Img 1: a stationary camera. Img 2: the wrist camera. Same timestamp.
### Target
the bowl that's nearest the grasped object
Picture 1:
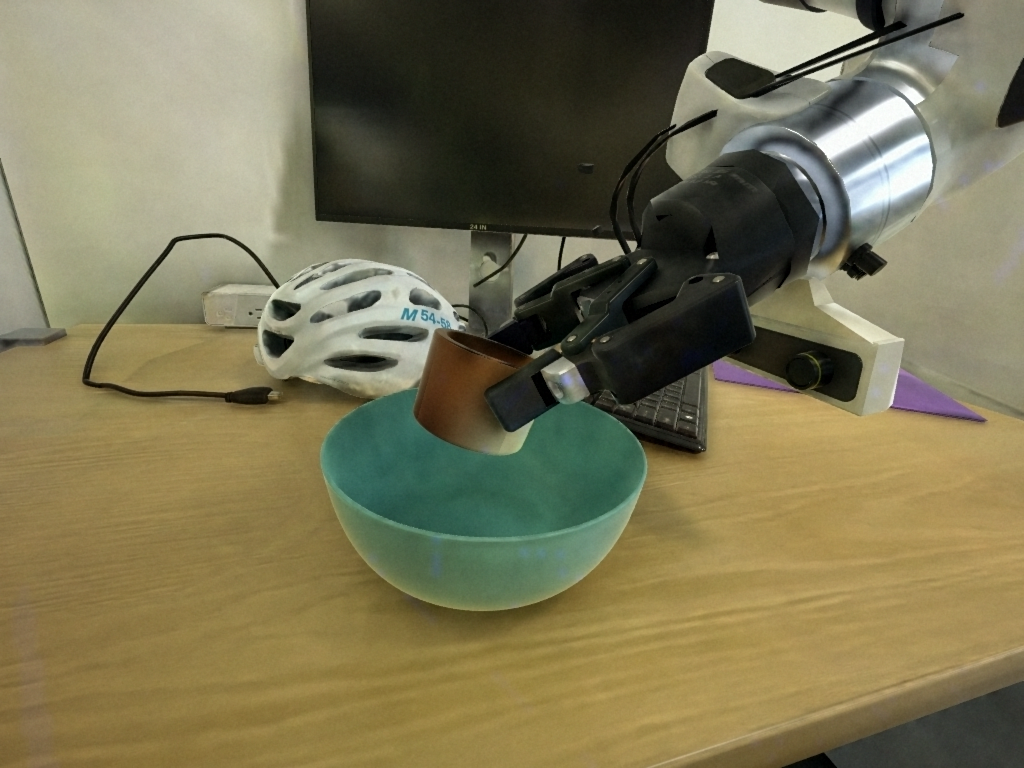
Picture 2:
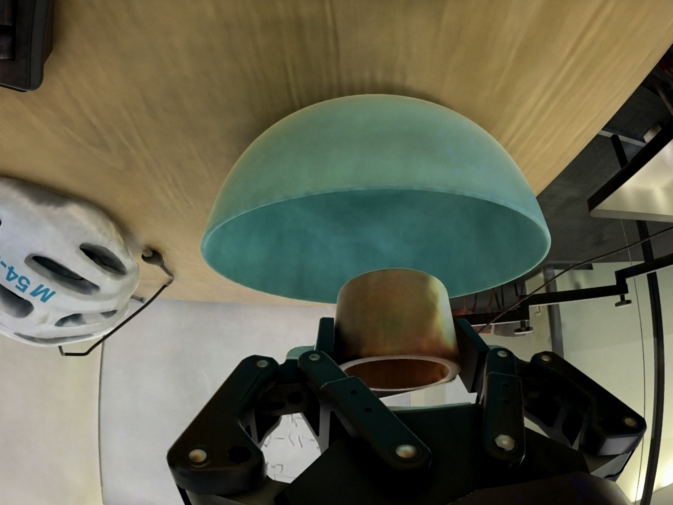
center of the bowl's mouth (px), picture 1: (487, 435)
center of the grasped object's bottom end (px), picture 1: (467, 429)
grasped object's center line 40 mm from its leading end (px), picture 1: (493, 357)
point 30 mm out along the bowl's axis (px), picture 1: (490, 384)
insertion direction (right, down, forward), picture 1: [-0.06, 0.94, 0.34]
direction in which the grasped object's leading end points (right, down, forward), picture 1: [-0.34, 0.92, 0.20]
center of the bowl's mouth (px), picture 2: (376, 273)
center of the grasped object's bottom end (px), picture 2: (392, 296)
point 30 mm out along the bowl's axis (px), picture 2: (377, 332)
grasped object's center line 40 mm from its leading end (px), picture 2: (394, 368)
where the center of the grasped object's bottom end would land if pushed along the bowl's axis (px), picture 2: (391, 279)
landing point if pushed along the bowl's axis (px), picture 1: (466, 445)
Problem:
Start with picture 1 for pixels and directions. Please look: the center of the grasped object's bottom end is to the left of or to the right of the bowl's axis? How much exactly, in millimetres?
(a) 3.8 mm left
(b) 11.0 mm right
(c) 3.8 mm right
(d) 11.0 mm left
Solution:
d
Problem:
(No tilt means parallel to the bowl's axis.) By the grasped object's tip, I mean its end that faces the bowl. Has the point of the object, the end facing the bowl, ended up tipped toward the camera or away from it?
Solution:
Toward the camera
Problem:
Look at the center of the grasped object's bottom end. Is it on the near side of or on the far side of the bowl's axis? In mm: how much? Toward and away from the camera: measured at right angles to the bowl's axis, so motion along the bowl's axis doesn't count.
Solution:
near side, 12.4 mm
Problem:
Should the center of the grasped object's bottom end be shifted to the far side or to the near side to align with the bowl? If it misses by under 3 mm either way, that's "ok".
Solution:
far side
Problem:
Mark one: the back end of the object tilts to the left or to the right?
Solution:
right
